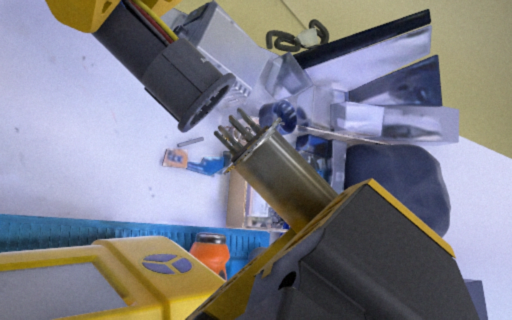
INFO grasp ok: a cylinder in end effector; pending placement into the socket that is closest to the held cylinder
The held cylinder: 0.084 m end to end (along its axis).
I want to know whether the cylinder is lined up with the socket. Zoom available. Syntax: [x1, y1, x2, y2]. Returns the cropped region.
[160, 40, 340, 220]
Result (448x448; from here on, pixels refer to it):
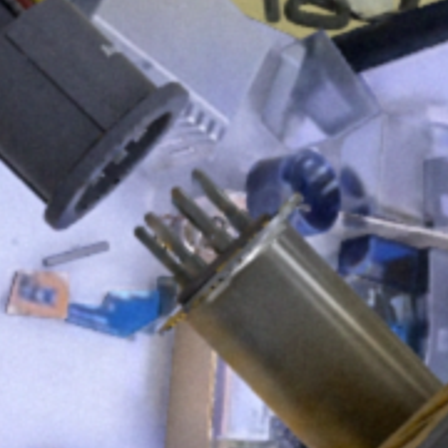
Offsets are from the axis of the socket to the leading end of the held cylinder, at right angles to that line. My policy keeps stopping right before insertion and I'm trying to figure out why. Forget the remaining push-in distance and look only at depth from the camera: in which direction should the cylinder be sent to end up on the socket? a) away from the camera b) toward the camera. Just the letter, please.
a
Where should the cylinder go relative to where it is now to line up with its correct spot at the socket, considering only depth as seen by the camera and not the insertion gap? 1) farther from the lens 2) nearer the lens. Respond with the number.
1
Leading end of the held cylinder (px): (165, 198)
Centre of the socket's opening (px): (123, 162)
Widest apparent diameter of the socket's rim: 137 px
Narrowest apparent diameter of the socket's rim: 19 px
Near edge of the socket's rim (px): (115, 155)
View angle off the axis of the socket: 82°
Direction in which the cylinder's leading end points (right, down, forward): [-0.70, -0.72, -0.04]
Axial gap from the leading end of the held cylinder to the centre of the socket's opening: 9.8 mm
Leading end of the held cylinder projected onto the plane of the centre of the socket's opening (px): (117, 151)
